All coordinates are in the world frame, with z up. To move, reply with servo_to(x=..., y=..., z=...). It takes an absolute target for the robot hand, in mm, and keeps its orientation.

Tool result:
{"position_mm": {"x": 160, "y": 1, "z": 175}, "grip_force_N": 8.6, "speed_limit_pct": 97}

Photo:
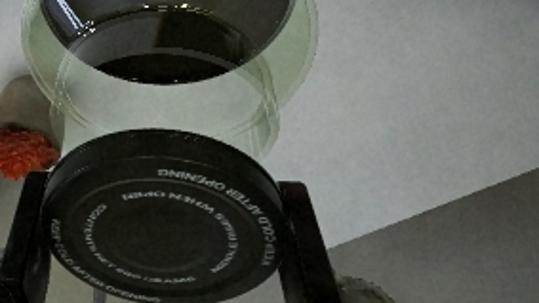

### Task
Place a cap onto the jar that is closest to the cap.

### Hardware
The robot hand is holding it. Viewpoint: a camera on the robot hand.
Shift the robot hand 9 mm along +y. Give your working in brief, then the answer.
Now at {"x": 160, "y": 1, "z": 175}
Move by {"x": 0, "y": 9, "z": 0}
x: 160 + 0 = 160
y: 1 + 9 = 10
z: 175 + 0 = 175
So: servo_to(x=160, y=10, z=175)
